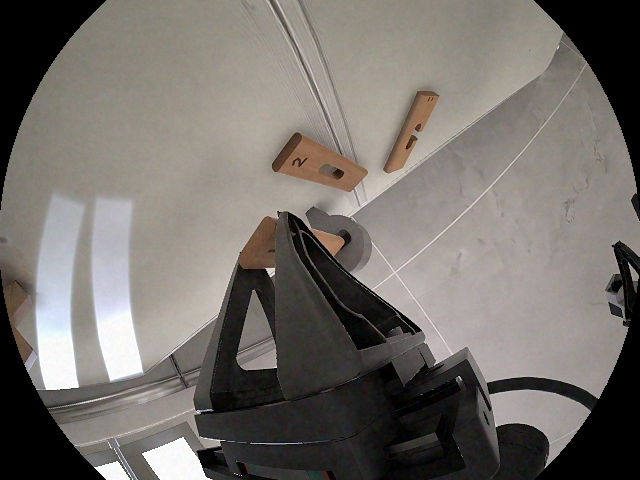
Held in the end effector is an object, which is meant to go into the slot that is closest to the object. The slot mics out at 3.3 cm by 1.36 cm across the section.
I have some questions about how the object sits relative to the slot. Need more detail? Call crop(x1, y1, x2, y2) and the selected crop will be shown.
crop(220, 160, 380, 320)
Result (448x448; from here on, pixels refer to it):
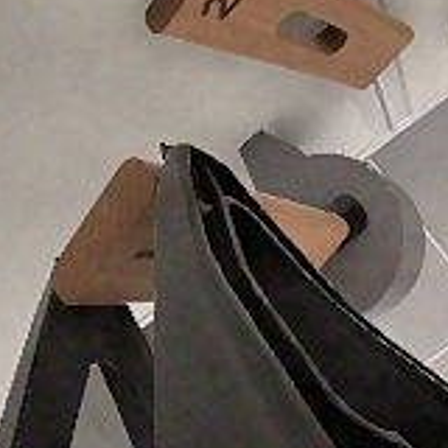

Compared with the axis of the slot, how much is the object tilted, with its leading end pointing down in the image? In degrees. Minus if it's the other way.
-1

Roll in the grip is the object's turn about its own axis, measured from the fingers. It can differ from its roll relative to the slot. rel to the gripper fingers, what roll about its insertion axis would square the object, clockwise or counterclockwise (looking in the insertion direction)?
clockwise

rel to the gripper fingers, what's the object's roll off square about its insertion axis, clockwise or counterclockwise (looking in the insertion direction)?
counterclockwise

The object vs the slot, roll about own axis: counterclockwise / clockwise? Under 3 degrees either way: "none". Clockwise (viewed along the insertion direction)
counterclockwise

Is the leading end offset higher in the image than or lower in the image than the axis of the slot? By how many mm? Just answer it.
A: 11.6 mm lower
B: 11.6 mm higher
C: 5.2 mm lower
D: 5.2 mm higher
C

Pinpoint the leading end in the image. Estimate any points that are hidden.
(312, 255)

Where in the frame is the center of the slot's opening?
(319, 238)

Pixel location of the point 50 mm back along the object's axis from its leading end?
(227, 246)

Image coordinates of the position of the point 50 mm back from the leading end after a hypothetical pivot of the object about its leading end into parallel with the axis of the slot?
(225, 243)

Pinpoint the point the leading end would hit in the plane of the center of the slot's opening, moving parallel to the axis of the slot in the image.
(323, 256)
